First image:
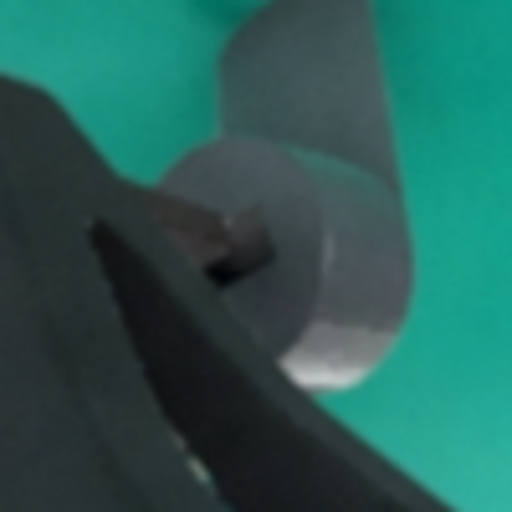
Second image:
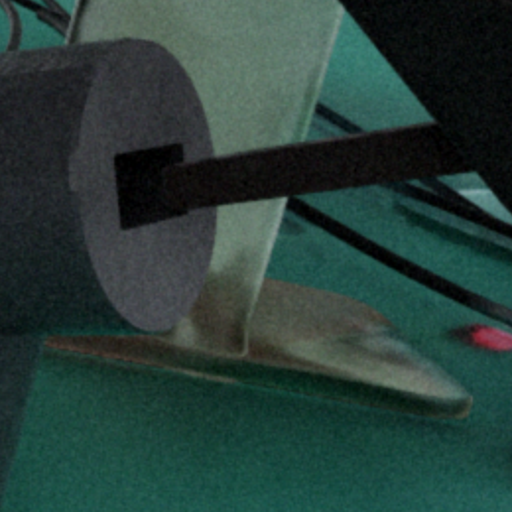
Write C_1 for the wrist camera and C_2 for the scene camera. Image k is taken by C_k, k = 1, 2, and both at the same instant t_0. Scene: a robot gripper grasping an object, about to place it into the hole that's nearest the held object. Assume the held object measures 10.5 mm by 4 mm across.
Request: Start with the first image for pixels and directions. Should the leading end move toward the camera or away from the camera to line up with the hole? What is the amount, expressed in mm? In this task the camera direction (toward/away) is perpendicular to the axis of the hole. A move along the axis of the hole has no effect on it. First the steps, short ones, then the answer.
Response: The first image: leading end at [193, 254], hole at [220, 258]
The second image: leading end at [192, 183], hole at [152, 185]
Let g be the gap along the axis, d the offset away from the first image's camera, and s the offset downward in the first image
s ≈ 0.2 mm
In the first image it looks 2.8 mm out along the axis: 0.64 g + 0.77 d = 2.8
In the second image it looks 3.6 mm out along the axis: 0.88 g + 0.4 d + 0.26 s = 3.6
Solving: g = 3.8 mm, d = 0.5 mm
=> 0.5 mm toward

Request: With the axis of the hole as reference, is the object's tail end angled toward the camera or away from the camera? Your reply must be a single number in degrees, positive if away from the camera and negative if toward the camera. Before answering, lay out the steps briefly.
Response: If it were straight, the object would be seen about 41° from end-on
It's seen about 30° from end-on
Its tail end leans 41 - 30 = 11° toward the camera, so its leading end points away from the camera
=> -11

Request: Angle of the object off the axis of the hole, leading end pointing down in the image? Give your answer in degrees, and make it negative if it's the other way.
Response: 3
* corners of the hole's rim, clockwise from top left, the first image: [167, 258], [258, 200], [278, 257], [184, 313]
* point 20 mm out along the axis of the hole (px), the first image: [86, 228]
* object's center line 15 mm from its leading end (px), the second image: [334, 162]
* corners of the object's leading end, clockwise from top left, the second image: [153, 169], [223, 154], [230, 196], [160, 213]
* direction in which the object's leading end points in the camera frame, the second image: [-0.73, 0.09, 0.68]
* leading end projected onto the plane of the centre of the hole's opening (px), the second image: [155, 185]
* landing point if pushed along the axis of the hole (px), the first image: [217, 259]
